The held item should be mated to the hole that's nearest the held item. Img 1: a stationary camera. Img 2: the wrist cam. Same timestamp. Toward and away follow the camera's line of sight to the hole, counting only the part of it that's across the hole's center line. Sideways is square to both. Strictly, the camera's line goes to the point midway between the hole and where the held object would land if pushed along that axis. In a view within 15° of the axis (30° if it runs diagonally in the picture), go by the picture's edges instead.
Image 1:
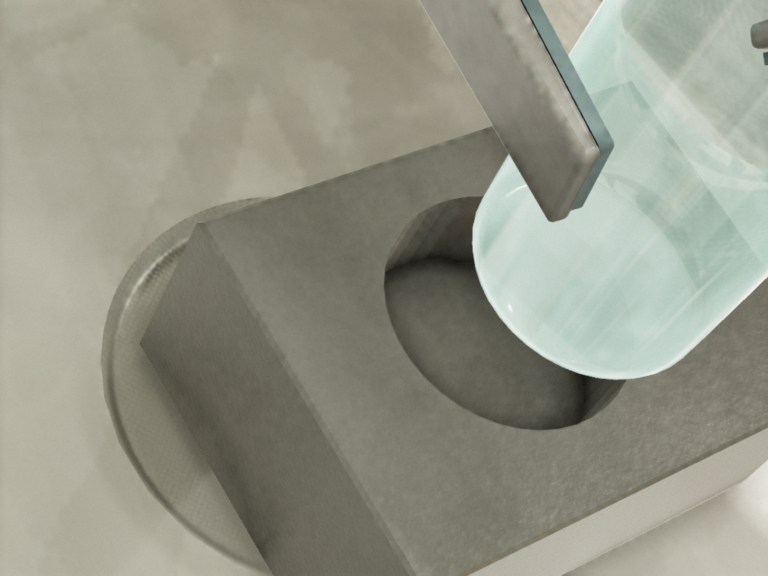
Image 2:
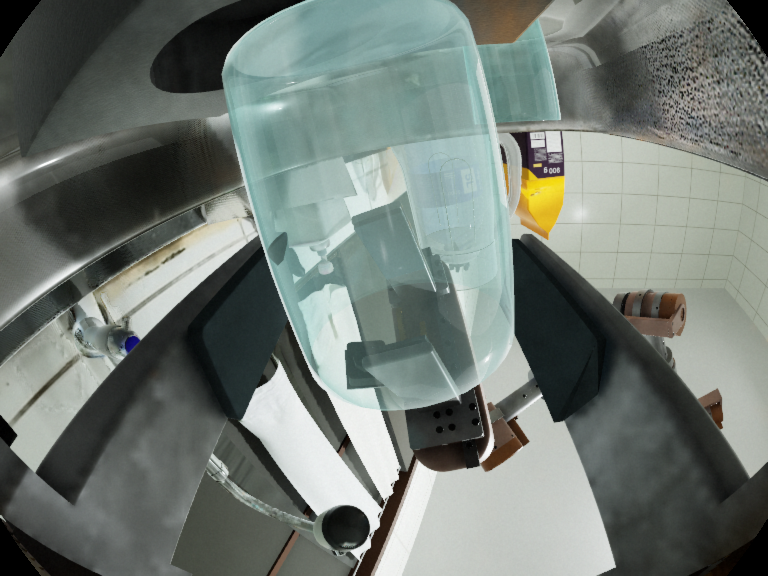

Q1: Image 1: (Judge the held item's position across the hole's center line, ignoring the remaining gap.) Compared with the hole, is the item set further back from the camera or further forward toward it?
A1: Further back
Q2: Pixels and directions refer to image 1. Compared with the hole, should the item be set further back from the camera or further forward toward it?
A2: Further forward
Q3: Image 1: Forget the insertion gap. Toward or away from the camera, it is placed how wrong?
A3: Too far away from the camera
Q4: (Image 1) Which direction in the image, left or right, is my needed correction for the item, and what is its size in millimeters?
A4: Left, 7.1 mm
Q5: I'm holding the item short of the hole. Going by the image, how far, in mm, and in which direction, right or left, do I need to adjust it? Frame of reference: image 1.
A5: 7.1 mm, left
